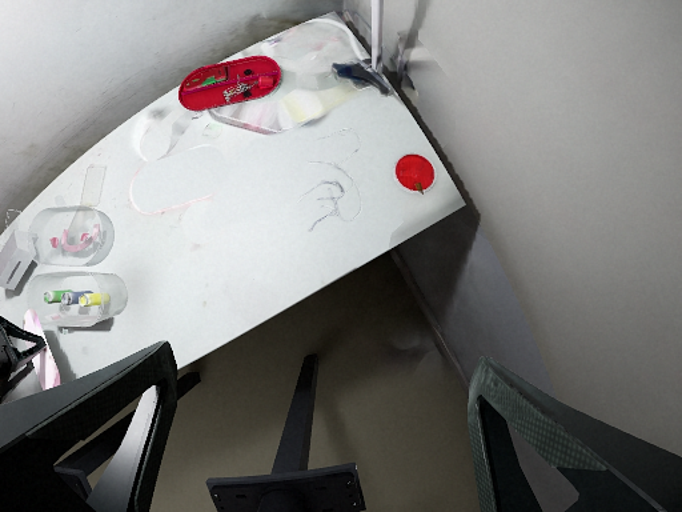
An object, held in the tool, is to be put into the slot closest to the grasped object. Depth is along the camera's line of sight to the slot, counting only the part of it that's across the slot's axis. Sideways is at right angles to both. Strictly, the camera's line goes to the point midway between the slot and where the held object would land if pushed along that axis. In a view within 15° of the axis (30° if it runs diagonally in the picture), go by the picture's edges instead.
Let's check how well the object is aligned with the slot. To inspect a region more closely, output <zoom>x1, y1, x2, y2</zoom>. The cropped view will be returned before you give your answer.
<zoom>0, 220, 240, 460</zoom>
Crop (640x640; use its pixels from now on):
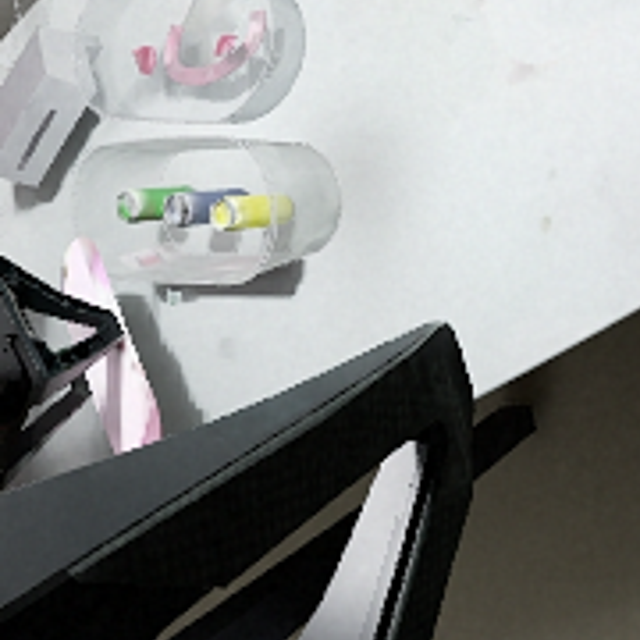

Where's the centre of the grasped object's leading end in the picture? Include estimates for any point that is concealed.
(69, 247)

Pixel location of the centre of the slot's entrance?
(35, 140)

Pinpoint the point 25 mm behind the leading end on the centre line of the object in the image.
(81, 286)

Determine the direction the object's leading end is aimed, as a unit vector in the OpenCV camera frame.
[-0.69, -0.67, 0.28]

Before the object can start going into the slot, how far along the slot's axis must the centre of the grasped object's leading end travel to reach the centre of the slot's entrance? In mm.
Unclear from this far: roughly 62 to 123 mm. A closer look would settle it.

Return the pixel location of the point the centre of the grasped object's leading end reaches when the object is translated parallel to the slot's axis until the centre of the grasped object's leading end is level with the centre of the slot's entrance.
(36, 121)

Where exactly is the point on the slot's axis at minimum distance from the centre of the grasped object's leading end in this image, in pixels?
(69, 265)

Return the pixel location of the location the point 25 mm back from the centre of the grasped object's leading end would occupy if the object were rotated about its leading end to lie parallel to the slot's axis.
(81, 286)

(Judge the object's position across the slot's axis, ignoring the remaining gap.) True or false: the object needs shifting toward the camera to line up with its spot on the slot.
False

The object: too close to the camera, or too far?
Too close

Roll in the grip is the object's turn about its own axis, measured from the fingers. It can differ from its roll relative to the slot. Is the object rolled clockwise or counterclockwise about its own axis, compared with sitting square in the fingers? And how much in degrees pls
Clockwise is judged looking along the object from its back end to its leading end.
Clockwise, 2 degrees

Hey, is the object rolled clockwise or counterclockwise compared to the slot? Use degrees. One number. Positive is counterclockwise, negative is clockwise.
1
